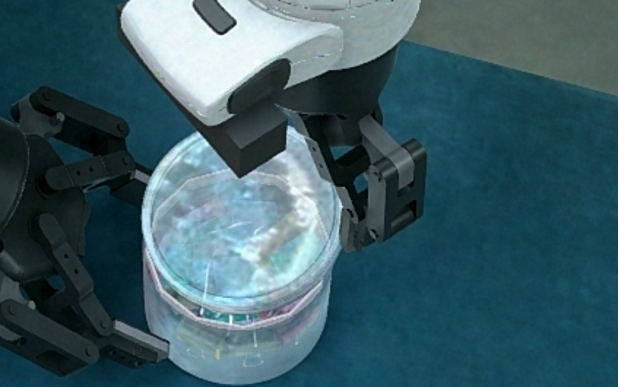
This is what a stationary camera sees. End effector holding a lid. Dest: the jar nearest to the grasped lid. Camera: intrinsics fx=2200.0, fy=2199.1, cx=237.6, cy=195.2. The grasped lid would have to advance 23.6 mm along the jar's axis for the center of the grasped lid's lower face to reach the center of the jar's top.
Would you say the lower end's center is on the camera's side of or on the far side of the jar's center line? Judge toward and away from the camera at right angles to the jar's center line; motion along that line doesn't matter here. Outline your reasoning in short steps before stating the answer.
Lower end at (245, 219), jar at (238, 245)
Gap along the axis ≈ 23.6 mm
Pushed straight on, it lands at (244, 243)
Its miss has a component of 2.9 px away from the camera
Scale that way ≈ 1.71 px/mm
Offset = 2.9 / 1.71 = 1.7 mm
Final answer: Far side
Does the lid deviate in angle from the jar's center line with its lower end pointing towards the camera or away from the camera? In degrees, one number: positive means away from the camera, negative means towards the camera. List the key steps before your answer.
Lower end at (245, 219)
10 mm back along its center line: (243, 212)
If it were straight, that would be at (246, 209)
The difference has a component of 2.5 px towards the camera
At about 1.74 px/mm, that's 2.5 / 1.74 = 1.4 mm
Its back end leans asin(1.4 / 10) = 8° that way, so its lower end points away from the camera
Final answer: 8
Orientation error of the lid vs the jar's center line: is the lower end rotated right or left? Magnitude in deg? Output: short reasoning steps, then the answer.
Lower end at (245, 219)
10 mm back along its center line: (243, 212)
If it were straight, that would be at (246, 209)
The difference has a component of 3.0 px left
At about 2.03 px/mm, that's 3.0 / 2.03 = 1.5 mm
Its back end leans asin(1.5 / 10) = 9° that way, so its lower end points right
Final answer: Right, 9°
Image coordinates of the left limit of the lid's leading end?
(145, 221)
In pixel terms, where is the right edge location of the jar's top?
(329, 249)
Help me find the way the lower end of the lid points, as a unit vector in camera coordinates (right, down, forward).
[0.13, 0.39, 0.91]
